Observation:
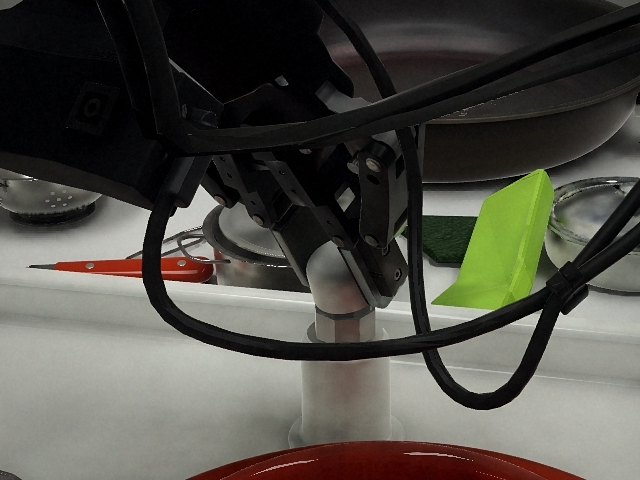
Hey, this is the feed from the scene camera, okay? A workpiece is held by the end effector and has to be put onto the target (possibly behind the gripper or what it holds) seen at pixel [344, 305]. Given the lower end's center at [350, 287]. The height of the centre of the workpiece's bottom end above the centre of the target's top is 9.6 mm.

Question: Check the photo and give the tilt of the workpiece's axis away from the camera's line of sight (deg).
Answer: 52.2°

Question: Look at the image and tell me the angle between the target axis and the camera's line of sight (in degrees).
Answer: 61.3°

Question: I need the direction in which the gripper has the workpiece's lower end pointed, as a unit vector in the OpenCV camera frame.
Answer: [0.30, 0.76, 0.58]

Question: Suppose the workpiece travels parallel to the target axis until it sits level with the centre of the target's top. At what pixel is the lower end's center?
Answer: [350, 307]

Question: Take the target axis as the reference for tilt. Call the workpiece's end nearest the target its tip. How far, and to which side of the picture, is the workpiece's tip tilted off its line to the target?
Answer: 16.1° to the right

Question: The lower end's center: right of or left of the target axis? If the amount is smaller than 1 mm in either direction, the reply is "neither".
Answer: Right

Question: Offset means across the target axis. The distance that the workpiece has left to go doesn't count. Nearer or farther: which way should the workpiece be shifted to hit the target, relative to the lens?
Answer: Farther

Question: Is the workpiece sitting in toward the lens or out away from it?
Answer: in

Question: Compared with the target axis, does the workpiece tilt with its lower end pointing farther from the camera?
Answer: Yes

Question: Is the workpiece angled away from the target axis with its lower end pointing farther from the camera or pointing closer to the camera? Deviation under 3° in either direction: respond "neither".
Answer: Farther

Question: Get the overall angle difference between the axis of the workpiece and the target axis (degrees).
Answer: 19.8°
